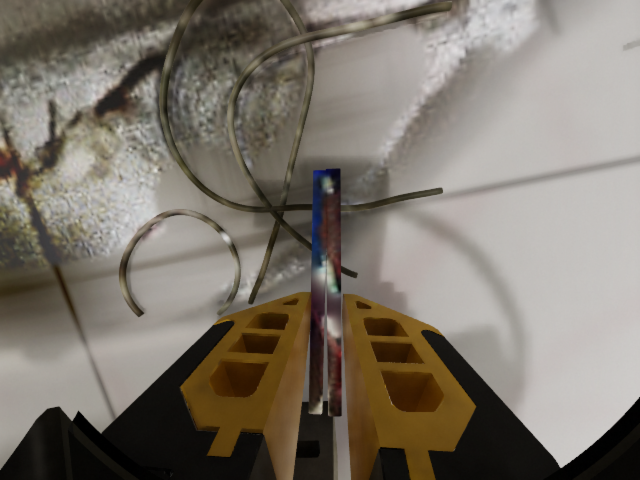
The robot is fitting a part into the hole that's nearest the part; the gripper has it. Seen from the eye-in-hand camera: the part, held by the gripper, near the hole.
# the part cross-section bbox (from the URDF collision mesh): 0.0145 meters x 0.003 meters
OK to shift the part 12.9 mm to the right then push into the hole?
No. That move goes the wrong way. Tilt the part's tail end 5° to the left and 4° nearer to the camera, pivoting on its leading end. Shift the part 12.9 mm to the left. Then slide it straight in.
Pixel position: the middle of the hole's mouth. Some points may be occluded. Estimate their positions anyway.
x=299, y=449
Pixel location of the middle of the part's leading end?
x=325, y=413
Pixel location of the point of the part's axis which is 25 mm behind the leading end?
x=325, y=359
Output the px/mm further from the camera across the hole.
2.3
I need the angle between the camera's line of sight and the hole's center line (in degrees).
40
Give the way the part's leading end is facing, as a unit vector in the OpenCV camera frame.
[0.00, 1.00, 0.07]
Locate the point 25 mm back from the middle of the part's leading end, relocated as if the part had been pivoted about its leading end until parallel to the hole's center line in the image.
x=320, y=362
